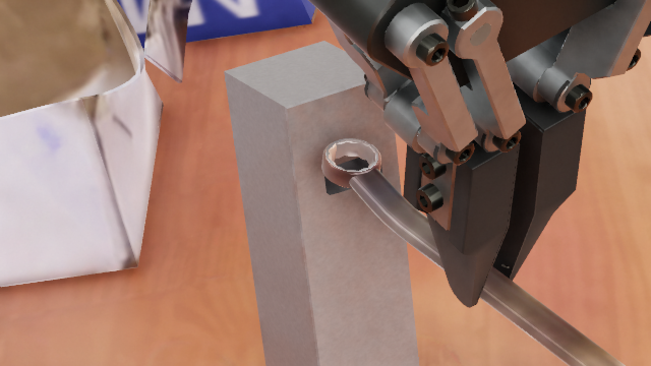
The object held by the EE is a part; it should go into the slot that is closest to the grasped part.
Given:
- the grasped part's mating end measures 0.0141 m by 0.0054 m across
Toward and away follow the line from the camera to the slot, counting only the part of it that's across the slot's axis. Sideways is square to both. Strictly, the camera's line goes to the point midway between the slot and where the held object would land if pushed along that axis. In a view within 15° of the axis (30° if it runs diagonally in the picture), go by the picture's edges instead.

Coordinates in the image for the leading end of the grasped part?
[332, 147]

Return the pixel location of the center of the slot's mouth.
[353, 173]

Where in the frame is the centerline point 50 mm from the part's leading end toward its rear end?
[472, 256]

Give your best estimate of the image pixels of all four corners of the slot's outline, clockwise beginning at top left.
[323, 169], [380, 150], [383, 177], [327, 197]

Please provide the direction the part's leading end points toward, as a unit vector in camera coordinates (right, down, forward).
[-0.64, -0.50, 0.59]

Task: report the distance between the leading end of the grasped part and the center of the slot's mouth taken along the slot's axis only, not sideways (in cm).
0.21 cm

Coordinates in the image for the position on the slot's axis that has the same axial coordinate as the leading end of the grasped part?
[358, 176]

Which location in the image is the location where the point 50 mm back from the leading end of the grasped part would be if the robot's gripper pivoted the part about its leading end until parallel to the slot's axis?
[444, 214]

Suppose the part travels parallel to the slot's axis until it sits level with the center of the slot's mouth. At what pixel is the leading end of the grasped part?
[328, 145]

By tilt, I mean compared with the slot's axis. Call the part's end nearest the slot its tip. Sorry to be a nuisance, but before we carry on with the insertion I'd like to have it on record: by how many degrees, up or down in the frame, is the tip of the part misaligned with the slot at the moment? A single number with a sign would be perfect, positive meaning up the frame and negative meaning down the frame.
+6°

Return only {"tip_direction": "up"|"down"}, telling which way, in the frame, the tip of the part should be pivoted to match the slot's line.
{"tip_direction": "down"}

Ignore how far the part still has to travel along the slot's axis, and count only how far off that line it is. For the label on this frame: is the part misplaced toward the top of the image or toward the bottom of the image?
Top

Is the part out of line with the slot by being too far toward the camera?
Yes

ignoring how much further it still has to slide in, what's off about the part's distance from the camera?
it's too close

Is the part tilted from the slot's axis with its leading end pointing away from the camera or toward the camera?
toward

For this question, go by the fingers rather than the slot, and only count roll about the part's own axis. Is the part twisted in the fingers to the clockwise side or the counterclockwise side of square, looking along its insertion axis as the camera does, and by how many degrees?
the clockwise side, 6 degrees

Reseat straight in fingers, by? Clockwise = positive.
-6°

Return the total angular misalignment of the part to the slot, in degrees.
19°
